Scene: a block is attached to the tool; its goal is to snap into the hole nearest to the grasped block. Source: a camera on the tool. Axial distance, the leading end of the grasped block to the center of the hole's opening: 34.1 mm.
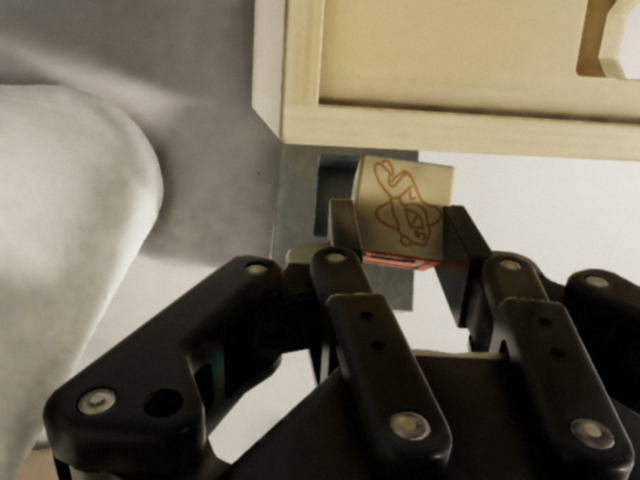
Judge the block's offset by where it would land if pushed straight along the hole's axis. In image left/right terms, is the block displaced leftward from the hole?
No
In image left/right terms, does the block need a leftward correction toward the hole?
Yes
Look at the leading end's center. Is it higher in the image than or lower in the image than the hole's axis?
lower
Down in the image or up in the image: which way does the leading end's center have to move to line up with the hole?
up
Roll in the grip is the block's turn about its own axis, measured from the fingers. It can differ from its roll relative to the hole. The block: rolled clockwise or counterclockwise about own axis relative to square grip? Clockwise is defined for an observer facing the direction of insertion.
clockwise
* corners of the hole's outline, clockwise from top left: (318, 153), (400, 158), (397, 241), (312, 236)
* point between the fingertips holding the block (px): (392, 232)
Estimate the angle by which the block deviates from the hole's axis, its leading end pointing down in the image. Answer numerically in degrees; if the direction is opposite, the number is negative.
-1
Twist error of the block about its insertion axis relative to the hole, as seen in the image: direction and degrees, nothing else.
clockwise 5°
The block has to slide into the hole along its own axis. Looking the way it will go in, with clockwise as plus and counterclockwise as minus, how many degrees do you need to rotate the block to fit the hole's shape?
-5°
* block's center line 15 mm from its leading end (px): (395, 216)
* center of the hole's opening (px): (357, 196)
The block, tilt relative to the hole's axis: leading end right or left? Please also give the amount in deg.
0°
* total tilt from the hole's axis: 1°
